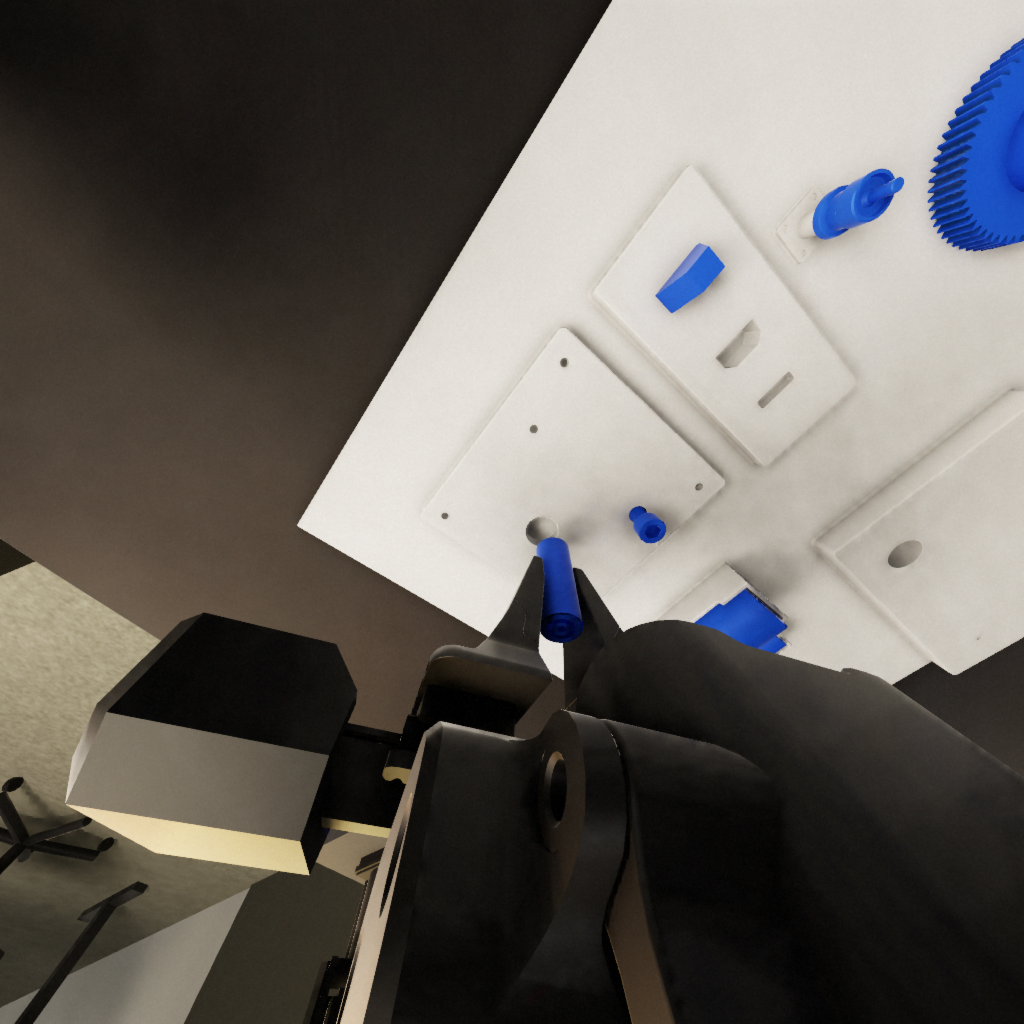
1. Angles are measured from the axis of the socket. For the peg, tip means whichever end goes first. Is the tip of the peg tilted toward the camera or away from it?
toward
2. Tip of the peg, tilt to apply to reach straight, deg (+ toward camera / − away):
-5.5°
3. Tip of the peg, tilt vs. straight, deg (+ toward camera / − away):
5.5°
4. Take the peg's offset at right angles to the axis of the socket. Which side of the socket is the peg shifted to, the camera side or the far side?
The far side, 5 mm.
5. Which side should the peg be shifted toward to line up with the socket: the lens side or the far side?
the lens side
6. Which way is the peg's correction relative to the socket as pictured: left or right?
Left
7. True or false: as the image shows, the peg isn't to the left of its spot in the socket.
True
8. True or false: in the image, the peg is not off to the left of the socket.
True
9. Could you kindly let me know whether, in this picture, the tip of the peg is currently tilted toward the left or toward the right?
The tip is tilted toward the right.
